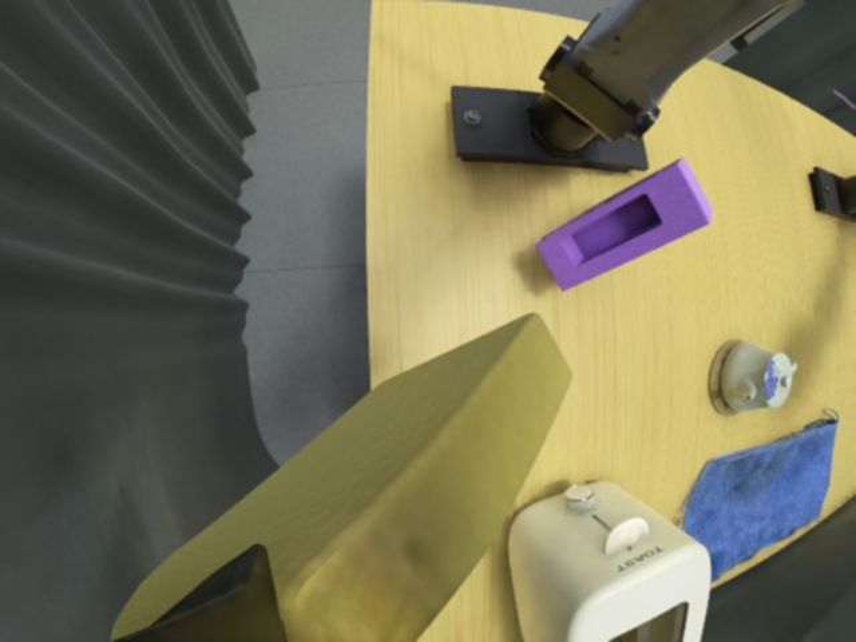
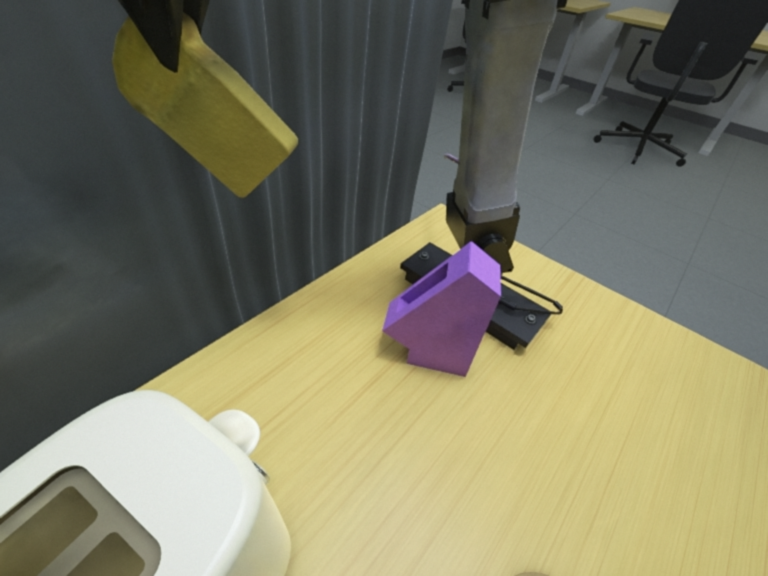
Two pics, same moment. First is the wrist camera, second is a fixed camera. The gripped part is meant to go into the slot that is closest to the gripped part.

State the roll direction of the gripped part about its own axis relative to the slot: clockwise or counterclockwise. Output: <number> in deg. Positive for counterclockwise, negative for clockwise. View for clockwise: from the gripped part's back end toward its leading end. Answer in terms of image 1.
0
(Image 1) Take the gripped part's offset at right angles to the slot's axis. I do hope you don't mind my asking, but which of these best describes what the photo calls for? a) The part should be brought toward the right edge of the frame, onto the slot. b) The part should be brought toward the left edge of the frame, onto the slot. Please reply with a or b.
b
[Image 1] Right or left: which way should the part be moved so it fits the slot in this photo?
left
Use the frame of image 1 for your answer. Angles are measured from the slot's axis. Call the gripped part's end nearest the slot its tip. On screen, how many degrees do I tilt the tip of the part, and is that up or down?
7°, up
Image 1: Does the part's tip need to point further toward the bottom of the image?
No
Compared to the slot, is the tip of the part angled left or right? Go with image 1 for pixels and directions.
Left.
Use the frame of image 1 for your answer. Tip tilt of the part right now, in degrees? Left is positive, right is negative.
+9°
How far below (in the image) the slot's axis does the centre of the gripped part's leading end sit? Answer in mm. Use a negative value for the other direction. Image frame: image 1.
-4.3
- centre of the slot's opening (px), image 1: (608, 232)
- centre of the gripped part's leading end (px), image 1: (466, 376)
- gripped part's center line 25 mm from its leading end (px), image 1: (432, 415)
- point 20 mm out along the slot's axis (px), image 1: (600, 240)
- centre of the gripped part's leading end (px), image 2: (270, 172)
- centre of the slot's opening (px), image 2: (421, 288)
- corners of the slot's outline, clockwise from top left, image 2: (399, 297), (448, 261), (446, 277), (395, 313)
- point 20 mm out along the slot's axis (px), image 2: (407, 278)
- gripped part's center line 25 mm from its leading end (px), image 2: (248, 150)
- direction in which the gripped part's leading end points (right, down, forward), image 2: [0.65, 0.62, 0.45]
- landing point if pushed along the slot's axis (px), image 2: (425, 286)
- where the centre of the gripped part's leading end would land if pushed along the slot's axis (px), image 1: (617, 229)
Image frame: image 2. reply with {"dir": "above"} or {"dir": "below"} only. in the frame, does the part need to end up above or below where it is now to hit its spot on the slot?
{"dir": "below"}
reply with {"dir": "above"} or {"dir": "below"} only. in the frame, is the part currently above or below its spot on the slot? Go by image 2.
{"dir": "above"}
